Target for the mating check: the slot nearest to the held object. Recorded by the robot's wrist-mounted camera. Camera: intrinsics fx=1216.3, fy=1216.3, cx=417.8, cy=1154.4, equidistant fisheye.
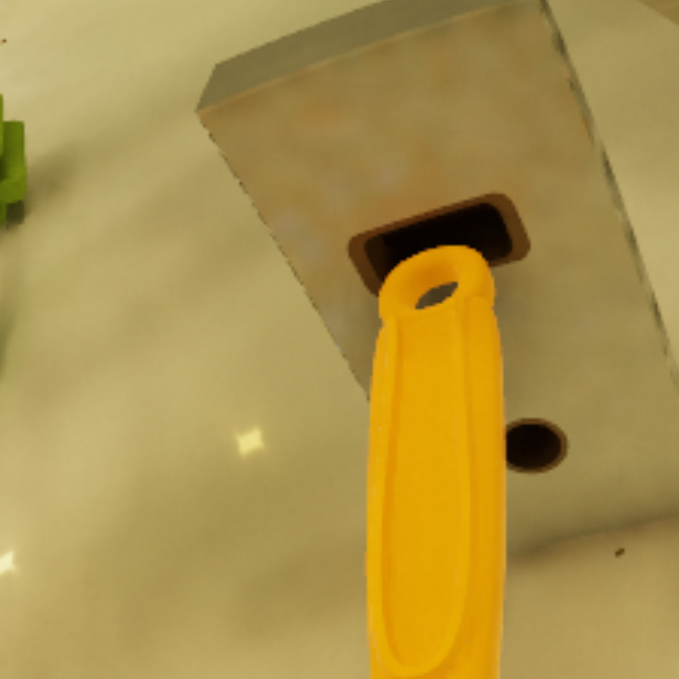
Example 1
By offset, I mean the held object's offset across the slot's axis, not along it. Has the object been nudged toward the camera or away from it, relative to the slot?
Away from it
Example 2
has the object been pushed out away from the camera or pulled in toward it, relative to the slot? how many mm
pushed out away from the camera, 2.0 mm
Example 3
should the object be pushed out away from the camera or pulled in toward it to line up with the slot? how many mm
pulled in toward the camera, 2.0 mm
